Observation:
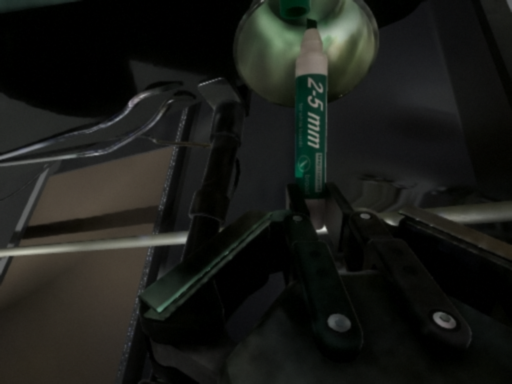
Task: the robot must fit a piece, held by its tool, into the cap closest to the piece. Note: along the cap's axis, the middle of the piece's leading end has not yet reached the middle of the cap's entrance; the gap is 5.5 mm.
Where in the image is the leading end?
x=310, y=18

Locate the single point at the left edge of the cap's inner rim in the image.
x=283, y=13

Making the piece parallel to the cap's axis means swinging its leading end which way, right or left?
left

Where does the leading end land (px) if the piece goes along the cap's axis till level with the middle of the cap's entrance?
x=310, y=7

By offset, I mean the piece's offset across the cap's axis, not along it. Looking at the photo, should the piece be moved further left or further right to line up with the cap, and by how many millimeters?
Further left, 8.0 mm

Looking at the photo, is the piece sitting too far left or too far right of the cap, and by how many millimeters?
Too far right, 8.0 mm

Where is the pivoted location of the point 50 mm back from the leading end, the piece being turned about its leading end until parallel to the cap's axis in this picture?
x=314, y=114

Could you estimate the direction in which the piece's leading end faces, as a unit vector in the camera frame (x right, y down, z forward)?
[-0.01, -0.99, -0.10]

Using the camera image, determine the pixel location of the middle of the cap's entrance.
x=295, y=12

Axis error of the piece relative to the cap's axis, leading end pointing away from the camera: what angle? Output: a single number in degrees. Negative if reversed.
+1
